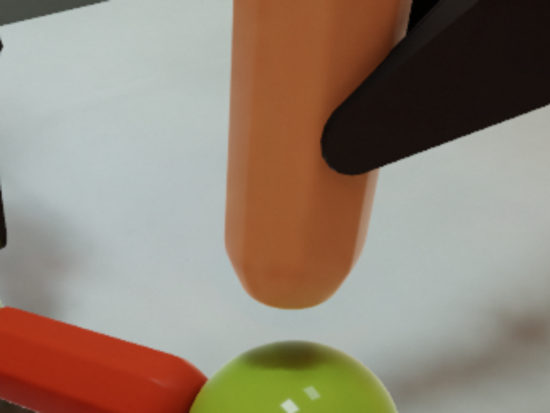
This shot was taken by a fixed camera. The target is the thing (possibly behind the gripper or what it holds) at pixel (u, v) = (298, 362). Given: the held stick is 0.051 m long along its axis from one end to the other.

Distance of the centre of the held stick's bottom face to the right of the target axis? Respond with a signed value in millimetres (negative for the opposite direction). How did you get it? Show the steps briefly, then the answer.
Leading end at [288, 287], target at [298, 362]
Gap along the axis ≈ 8.4 mm
Pushed straight on, it lands at [284, 337]
Its miss has a component of 16.4 px to the left
Scale that way ≈ 6.93 px/mm
Offset = 16.4 / 6.93 = 2.4 mm
=> -2.4
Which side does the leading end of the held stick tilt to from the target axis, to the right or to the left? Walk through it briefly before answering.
Leading end at [288, 287]
30 mm back along its center line: [316, 45]
If it were straight, that would be at [308, 47]
The difference has a component of 8.4 px to the right
At about 9.24 px/mm, that's 8.4 / 9.24 = 0.9 mm
Its top leans asin(0.9 / 30) = 2° that way, so its leading end points to the left
=> left
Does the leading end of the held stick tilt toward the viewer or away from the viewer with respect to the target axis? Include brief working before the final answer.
Leading end at [288, 287]
30 mm back along its center line: [316, 45]
If it were straight, that would be at [308, 47]
The difference has a component of 2.2 px away from the viewer
At about 2.65 px/mm, that's 2.2 / 2.65 = 0.8 mm
Its top leans asin(0.8 / 30) = 2° that way, so its leading end points toward the viewer
=> toward
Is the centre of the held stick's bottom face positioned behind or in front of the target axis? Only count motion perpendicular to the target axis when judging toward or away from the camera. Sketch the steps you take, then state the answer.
Leading end at [288, 287], target at [298, 362]
Gap along the axis ≈ 8.4 mm
Pushed straight on, it lands at [284, 337]
Its miss has a component of 24.1 px away from the viewer
Scale that way ≈ 4.05 px/mm
Offset = 24.1 / 4.05 = 6.0 mm
=> behind
